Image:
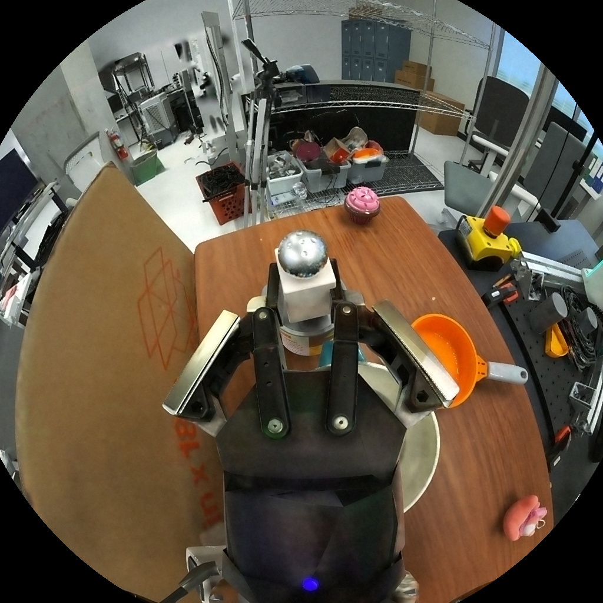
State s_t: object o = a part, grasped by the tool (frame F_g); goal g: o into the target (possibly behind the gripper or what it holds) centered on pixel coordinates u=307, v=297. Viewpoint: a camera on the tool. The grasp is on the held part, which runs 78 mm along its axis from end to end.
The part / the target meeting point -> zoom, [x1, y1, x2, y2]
[190, 180, 410, 400]
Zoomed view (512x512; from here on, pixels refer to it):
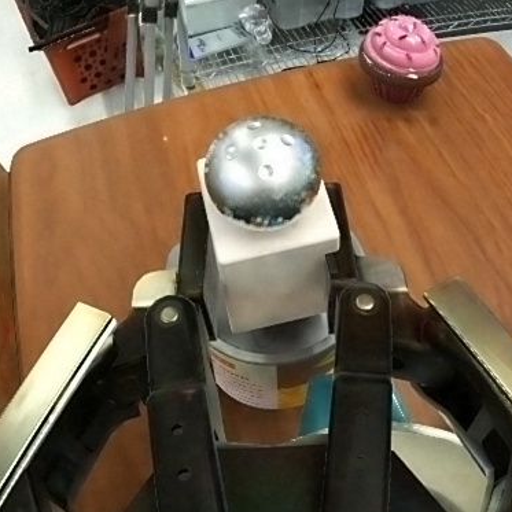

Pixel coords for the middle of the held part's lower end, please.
(272,273)

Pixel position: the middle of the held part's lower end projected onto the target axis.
(272,266)

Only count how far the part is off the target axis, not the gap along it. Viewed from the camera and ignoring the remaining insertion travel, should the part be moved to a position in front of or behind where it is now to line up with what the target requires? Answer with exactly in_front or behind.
behind

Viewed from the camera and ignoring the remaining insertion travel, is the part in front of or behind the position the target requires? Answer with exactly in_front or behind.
in_front

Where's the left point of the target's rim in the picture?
(186,279)

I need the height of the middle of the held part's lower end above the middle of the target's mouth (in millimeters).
4.2

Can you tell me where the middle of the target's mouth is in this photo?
(273,273)

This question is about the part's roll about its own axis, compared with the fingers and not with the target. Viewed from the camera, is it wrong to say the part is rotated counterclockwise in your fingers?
No

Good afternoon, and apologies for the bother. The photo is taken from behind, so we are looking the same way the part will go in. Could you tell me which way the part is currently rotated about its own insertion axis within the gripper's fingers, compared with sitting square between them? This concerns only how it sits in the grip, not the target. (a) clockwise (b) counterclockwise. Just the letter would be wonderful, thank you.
b

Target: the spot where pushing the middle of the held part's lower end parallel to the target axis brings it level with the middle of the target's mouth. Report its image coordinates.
(273,279)

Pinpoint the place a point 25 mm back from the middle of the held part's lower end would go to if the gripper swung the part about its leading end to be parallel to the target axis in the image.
(269,230)

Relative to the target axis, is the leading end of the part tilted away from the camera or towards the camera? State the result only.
away

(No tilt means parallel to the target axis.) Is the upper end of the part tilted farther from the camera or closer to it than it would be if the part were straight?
closer

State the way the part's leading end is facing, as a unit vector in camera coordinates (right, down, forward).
[0.06, 0.31, 0.95]

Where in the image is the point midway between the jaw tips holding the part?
(264,210)

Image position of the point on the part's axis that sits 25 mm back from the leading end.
(270,245)
